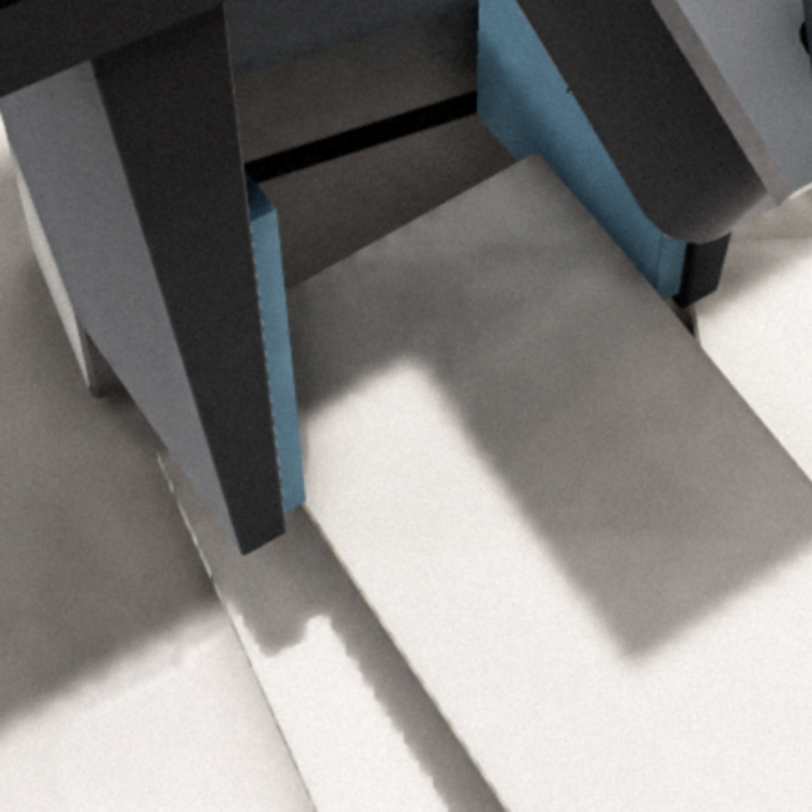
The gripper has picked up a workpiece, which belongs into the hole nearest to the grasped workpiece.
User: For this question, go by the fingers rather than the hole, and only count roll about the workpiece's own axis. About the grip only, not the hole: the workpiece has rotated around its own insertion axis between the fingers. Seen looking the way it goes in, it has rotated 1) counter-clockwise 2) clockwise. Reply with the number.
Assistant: 1

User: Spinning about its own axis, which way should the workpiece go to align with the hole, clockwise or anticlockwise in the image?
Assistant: It should go clockwise.

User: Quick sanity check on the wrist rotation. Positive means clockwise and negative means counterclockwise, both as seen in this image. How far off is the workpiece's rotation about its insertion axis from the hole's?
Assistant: -6°

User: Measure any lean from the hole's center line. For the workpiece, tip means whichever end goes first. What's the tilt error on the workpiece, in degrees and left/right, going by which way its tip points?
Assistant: 8° left

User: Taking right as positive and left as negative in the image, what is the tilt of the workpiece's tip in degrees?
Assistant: -8°

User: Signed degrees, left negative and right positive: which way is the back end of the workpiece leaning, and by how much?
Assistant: +8°

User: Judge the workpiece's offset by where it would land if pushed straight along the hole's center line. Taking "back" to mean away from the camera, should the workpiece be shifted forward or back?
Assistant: back

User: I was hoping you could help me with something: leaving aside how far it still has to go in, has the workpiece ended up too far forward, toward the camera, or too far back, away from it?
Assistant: forward

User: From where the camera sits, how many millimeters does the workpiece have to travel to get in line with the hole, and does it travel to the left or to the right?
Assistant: 1 mm, to the right

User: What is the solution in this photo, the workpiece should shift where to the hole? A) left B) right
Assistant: B
